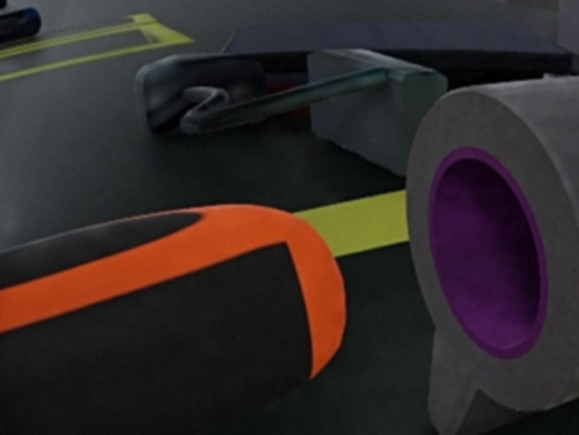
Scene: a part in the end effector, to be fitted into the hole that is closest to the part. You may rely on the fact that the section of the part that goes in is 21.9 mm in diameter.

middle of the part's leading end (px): [342, 278]
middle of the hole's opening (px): [480, 254]
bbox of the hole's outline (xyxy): [433, 158, 540, 348]
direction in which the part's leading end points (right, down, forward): [0.87, -0.26, 0.42]
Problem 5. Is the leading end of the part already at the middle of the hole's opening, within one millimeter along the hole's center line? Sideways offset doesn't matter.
no
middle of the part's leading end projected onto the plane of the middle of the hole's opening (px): [483, 243]
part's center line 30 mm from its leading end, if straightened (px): [59, 356]
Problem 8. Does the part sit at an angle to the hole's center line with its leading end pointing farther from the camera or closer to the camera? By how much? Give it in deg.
0°
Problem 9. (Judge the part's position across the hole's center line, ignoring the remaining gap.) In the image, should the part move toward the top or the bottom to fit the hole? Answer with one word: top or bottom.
bottom
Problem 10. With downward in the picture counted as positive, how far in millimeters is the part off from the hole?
-1.3 mm
